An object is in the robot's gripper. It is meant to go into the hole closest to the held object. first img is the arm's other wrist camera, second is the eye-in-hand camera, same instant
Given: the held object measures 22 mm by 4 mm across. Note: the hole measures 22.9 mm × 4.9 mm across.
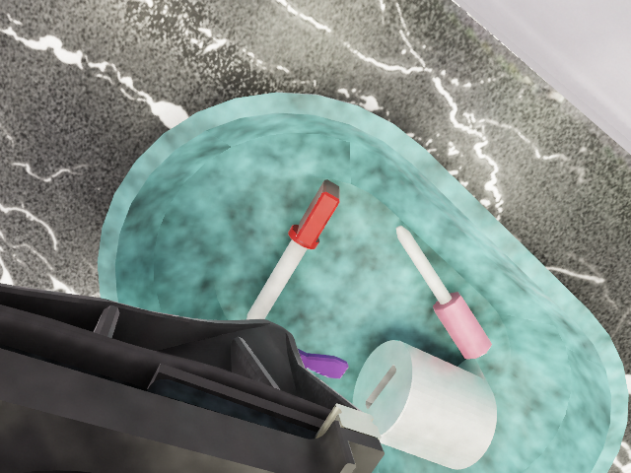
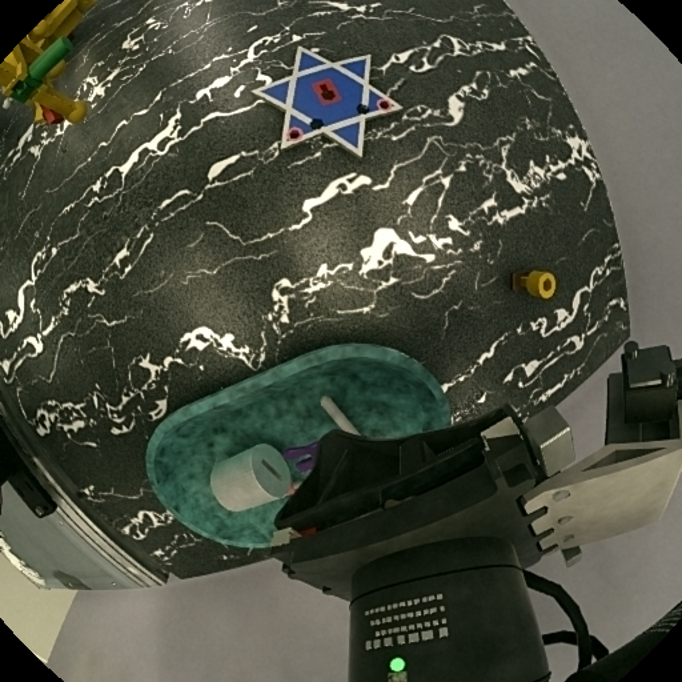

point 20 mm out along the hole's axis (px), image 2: (293, 461)
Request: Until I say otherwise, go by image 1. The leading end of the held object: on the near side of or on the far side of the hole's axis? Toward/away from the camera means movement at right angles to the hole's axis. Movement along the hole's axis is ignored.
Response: near side
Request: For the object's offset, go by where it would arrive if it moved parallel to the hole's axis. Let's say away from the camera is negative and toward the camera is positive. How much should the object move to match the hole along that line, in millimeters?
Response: -3 mm
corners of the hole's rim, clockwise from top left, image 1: (393, 363), (397, 370), (367, 410), (364, 402)
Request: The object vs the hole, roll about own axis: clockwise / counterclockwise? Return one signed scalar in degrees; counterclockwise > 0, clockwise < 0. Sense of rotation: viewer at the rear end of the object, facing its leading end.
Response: +2.8
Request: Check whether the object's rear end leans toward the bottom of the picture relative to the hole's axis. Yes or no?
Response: no
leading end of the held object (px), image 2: (291, 462)
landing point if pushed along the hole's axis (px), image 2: (267, 472)
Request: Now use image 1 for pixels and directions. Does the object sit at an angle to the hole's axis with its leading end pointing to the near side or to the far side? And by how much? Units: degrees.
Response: 0.5° to the near side
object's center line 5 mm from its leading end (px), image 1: (324, 380)
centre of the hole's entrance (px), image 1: (380, 387)
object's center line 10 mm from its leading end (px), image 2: (303, 457)
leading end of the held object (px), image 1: (334, 384)
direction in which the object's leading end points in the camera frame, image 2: [-0.85, 0.49, 0.21]
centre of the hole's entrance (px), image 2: (272, 470)
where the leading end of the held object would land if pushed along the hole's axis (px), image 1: (379, 402)
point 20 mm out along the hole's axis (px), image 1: (341, 371)
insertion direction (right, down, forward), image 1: [0.84, 0.43, 0.33]
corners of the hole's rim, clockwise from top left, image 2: (262, 458), (282, 477), (281, 482), (260, 462)
